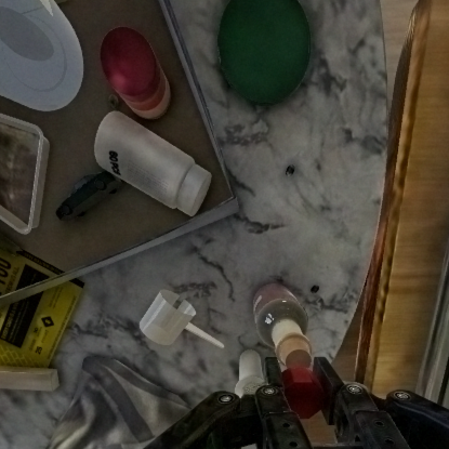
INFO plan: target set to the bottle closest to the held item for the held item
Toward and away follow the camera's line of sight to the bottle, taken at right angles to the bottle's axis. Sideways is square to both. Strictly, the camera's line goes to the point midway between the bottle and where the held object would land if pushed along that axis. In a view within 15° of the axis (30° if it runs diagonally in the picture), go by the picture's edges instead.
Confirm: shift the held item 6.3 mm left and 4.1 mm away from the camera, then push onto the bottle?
No. That move goes the wrong way. Tilt the held item's rear end 5 degrees towards the camera, pivoting on its leading end. Move the held item 6.3 mm right and 4.1 mm away from the camera. Then slide it straight on.
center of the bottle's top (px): [298, 361]
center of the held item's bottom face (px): [296, 385]
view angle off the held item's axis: 35 degrees
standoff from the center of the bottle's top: 34.4 mm
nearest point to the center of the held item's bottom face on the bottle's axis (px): [309, 387]
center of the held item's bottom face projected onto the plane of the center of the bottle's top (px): [287, 359]
